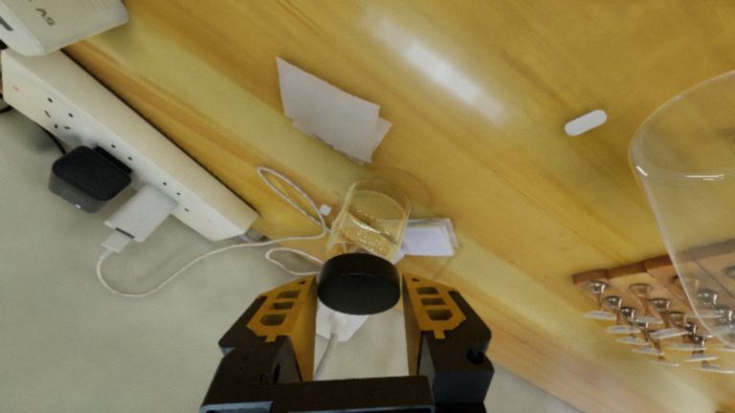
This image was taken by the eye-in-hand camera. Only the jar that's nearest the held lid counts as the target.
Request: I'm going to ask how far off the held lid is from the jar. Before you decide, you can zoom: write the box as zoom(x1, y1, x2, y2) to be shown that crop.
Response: zoom(290, 190, 460, 360)
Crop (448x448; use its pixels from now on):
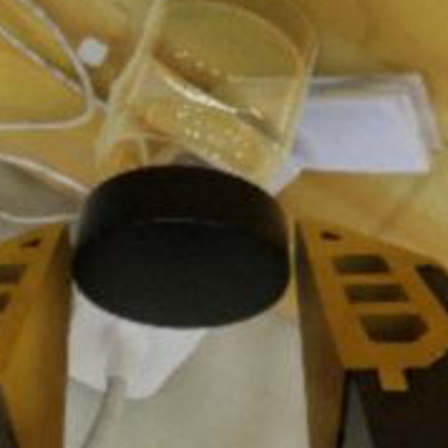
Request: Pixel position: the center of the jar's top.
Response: (177, 185)
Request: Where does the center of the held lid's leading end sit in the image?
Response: (183, 226)
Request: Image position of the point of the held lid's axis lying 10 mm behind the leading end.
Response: (181, 265)
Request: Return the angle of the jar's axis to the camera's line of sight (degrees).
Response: 64
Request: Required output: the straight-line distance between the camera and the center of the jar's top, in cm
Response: 18.3 cm
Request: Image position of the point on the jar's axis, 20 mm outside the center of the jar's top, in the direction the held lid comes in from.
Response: (150, 259)
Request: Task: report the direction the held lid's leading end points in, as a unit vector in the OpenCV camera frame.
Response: [0.02, -0.70, 0.72]
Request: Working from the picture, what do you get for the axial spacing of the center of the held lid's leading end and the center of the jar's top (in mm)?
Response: 11.6
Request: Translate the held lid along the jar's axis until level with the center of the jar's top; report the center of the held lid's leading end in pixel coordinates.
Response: (198, 183)
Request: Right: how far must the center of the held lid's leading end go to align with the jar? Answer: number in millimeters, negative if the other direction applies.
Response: -4.7
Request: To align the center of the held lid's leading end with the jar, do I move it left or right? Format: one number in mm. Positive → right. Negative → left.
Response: -4.7
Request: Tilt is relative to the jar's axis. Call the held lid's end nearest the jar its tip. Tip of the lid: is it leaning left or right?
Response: Left.
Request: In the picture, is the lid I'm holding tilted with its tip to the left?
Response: Yes
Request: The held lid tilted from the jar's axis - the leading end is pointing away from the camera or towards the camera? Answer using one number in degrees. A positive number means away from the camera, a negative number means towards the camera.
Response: 9
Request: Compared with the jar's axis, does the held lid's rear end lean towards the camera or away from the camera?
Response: Towards
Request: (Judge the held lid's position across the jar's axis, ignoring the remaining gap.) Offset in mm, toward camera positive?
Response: 4.8 mm
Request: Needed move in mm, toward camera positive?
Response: -4.8 mm
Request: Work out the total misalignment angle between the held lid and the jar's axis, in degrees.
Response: 17
